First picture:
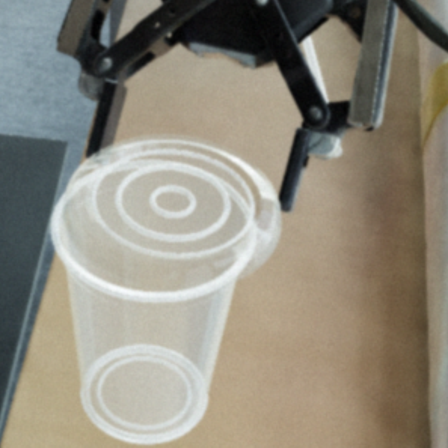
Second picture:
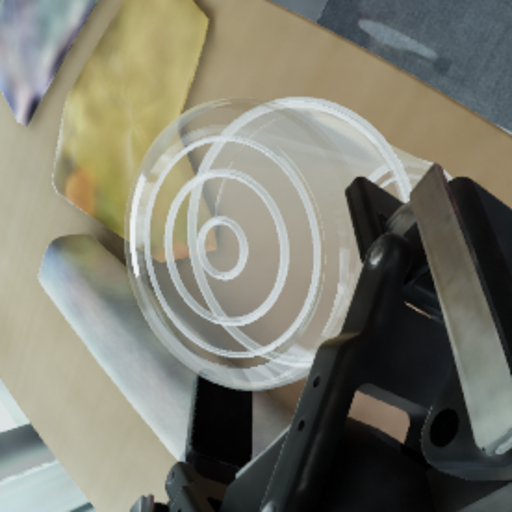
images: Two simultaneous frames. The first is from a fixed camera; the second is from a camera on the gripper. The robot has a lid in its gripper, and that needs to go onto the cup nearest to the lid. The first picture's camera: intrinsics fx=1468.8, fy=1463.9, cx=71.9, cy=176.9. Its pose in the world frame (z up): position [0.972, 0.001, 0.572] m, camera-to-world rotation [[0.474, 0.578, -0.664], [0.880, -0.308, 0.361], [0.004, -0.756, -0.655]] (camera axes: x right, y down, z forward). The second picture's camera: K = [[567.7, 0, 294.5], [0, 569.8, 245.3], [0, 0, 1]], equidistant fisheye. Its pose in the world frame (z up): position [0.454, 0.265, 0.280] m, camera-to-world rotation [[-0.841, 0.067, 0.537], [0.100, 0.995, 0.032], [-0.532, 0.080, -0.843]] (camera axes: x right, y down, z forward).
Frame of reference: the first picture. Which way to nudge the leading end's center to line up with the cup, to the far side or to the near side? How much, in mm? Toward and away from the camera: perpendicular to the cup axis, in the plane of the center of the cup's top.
8.0 mm to the far side
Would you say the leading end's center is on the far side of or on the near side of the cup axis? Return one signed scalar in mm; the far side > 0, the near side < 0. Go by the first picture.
-8.0
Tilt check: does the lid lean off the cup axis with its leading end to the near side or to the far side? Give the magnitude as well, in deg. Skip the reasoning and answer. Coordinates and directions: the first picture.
1 degree to the near side
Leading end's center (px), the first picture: (171, 215)
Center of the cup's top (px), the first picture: (153, 224)
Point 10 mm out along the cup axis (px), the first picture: (154, 208)
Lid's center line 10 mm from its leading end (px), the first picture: (173, 198)
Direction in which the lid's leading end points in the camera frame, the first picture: [-0.03, 0.76, 0.64]
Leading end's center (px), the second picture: (237, 245)
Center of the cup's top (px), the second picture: (286, 234)
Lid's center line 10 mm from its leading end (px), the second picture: (217, 248)
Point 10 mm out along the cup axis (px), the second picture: (269, 235)
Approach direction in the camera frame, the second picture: [0.53, -0.08, 0.84]
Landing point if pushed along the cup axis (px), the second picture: (260, 242)
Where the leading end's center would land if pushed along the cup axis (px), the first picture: (169, 237)
